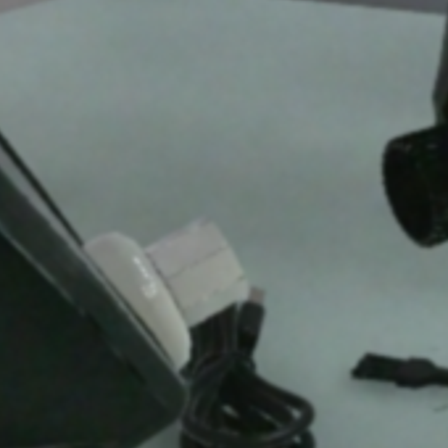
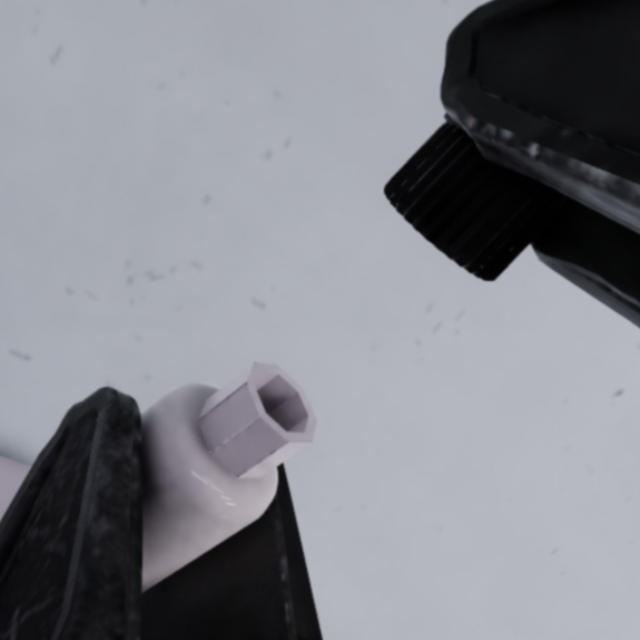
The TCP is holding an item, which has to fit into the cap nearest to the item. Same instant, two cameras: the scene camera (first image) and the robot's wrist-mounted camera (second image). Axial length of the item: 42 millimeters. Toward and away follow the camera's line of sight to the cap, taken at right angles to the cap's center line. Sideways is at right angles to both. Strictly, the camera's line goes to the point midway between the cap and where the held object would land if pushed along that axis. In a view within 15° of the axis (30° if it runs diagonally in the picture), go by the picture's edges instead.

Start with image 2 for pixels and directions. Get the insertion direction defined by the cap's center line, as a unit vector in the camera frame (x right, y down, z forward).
[0.59, -0.73, -0.34]
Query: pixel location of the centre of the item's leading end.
(282, 401)
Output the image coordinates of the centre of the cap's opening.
(436, 234)
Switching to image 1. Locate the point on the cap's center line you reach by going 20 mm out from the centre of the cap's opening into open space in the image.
(278, 239)
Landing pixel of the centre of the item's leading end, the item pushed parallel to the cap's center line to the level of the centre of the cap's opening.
(408, 192)
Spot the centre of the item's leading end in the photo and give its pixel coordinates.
(226, 255)
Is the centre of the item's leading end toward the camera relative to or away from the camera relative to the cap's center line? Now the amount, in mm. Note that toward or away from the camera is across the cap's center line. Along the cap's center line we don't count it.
0.4 mm toward
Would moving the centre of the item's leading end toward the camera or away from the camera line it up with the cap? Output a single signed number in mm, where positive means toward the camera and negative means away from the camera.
-0.4
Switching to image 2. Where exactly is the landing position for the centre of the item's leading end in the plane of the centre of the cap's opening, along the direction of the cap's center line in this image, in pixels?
(439, 237)
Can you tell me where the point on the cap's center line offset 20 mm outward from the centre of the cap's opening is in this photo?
(320, 356)
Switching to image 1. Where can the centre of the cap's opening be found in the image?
(408, 194)
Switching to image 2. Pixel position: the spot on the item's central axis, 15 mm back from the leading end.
(205, 458)
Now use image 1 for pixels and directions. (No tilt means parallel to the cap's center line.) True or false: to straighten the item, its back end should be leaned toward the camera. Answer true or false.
true
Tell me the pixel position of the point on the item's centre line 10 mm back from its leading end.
(160, 292)
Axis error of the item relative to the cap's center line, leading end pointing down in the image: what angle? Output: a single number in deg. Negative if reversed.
-10
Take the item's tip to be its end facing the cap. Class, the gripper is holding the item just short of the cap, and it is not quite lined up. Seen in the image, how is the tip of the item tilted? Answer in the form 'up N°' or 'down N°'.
up 10°
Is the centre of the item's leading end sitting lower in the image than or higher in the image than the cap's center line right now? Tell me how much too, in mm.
0.3 mm higher
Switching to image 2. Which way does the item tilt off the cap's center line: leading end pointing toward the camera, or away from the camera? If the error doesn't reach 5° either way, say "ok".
toward
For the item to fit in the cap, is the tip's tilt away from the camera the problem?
No
